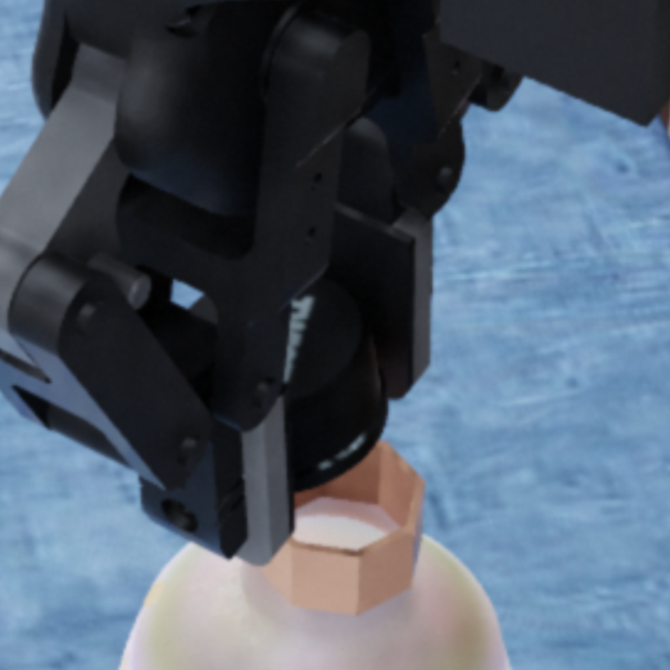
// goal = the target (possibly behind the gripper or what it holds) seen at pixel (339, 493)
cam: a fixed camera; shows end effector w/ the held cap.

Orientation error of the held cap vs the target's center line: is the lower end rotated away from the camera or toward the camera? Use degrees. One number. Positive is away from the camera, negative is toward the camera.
-0.8

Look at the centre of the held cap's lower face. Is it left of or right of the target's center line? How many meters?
Left, 0.0092 m

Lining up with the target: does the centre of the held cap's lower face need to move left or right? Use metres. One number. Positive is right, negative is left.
0.0092

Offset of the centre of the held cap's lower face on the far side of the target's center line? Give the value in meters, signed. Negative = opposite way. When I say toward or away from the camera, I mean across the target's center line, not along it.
-0.0026

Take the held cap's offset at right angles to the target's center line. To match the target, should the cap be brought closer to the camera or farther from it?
Farther
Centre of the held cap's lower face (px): [282, 417]
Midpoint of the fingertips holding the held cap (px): [291, 418]
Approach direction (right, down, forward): [0.01, 0.70, 0.71]
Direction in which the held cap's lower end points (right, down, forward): [0.19, 0.71, 0.68]
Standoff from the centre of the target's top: 0.0195 m
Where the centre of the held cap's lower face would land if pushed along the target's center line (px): [281, 504]
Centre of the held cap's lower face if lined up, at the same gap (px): [342, 406]
